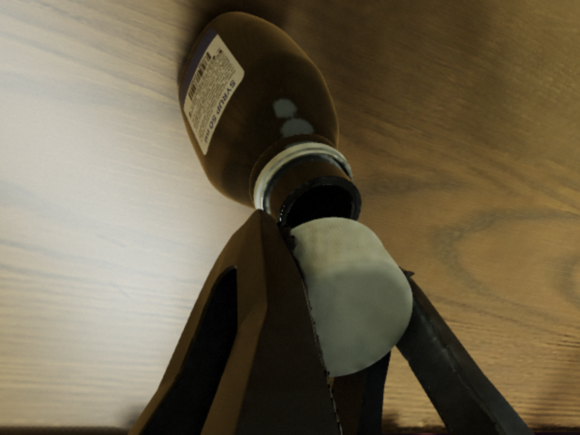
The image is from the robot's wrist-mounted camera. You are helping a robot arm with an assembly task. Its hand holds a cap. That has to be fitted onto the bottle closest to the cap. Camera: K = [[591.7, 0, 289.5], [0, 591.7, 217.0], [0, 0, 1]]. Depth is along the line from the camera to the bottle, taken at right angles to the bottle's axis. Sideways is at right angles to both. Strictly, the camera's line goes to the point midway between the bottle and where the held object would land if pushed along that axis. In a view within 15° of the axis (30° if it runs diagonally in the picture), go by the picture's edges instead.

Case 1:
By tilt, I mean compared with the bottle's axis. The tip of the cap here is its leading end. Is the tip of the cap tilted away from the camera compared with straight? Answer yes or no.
yes
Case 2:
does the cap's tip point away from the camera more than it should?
yes
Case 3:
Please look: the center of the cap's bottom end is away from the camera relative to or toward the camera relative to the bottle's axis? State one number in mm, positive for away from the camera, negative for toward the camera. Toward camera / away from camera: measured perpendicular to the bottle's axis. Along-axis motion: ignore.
-12.2
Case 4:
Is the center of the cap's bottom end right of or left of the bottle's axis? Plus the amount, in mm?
7.4 mm left
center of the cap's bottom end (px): [321, 277]
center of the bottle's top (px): [320, 216]
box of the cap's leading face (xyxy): [253, 216, 385, 332]
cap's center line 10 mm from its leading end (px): [336, 305]
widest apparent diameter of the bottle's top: 91 px
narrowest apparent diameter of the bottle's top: 67 px
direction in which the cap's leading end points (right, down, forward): [-0.27, -0.47, 0.84]
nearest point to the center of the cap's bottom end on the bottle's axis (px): [369, 291]
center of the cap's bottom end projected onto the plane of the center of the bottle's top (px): [277, 200]
